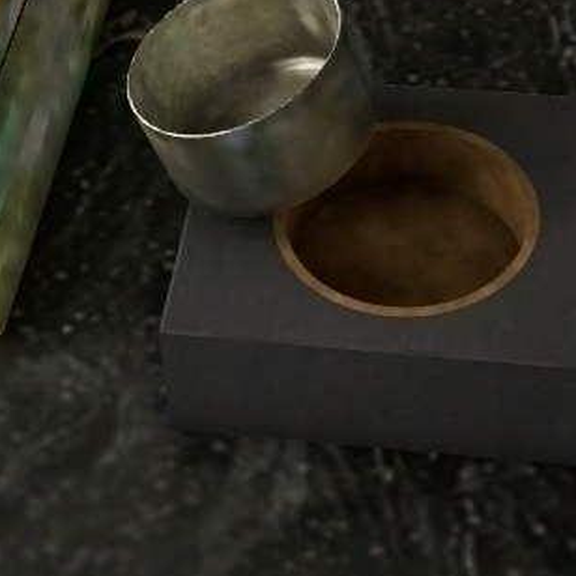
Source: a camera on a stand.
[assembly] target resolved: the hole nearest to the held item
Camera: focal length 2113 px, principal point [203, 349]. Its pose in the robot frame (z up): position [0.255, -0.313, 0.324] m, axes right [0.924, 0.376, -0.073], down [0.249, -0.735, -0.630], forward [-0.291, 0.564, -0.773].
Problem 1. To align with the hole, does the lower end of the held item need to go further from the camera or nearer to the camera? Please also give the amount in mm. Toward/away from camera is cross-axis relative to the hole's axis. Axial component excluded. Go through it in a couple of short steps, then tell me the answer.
Lower end at [278, 140], hole at [405, 215]
Gap along the axis ≈ 8.6 mm
Pushed straight in, it lands at [280, 172]
Its miss has a component of 47.6 px further from the camera
Scale that way ≈ 3.82 px/mm
Offset = 47.6 / 3.82 = 12.5 mm
Final answer: nearer, 12.5 mm
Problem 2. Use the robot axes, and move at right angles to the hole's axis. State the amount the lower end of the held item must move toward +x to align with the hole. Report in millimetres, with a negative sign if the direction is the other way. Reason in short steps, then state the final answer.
Move to the right ≈ 23.5 mm, along [0.93, 0.36, 0.00]
Move further from the camera ≈ -12.5 mm, along [-0.36, 0.93, 0.00]
x: 23.5 × 0.93 + -12.5 × -0.36 = 26.4 mm
Final answer: +26.4
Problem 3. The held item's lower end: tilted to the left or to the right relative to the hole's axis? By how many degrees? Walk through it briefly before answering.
Lower end at [278, 140]
20 mm back along its center line: [239, 66]
If it were straight, that would be at [273, 63]
The difference has a component of 34.2 px to the left
At about 5.47 px/mm, that's 34.2 / 5.47 = 6.3 mm
Its tail end leans asin(6.3 / 20) = 18° that way, so its lower end points to the right
Final answer: right, 18°
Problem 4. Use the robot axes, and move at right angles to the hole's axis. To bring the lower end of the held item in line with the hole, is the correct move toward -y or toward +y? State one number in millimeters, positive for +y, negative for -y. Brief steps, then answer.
Move to the right ≈ 23.5 mm, along [0.93, 0.36, 0.00]
Move further from the camera ≈ -12.5 mm, along [-0.36, 0.93, 0.00]
y: 23.5 × 0.36 + -12.5 × 0.93 = -3.2 mm
Final answer: -3.2
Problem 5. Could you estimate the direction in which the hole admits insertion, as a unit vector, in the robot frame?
[0.00, 0.00, -1.00]
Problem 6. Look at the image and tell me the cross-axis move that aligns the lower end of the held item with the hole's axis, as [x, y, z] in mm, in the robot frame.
[26.4, -3.1, 0.0]
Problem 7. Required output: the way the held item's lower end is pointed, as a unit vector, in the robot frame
[0.30, 0.09, -0.95]
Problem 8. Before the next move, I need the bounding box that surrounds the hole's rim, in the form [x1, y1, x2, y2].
[285, 128, 528, 307]
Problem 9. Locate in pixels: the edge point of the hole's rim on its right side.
[527, 210]
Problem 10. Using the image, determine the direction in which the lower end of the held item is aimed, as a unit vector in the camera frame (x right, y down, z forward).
[0.38, 0.61, 0.69]
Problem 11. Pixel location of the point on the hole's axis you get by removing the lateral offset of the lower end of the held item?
[405, 183]
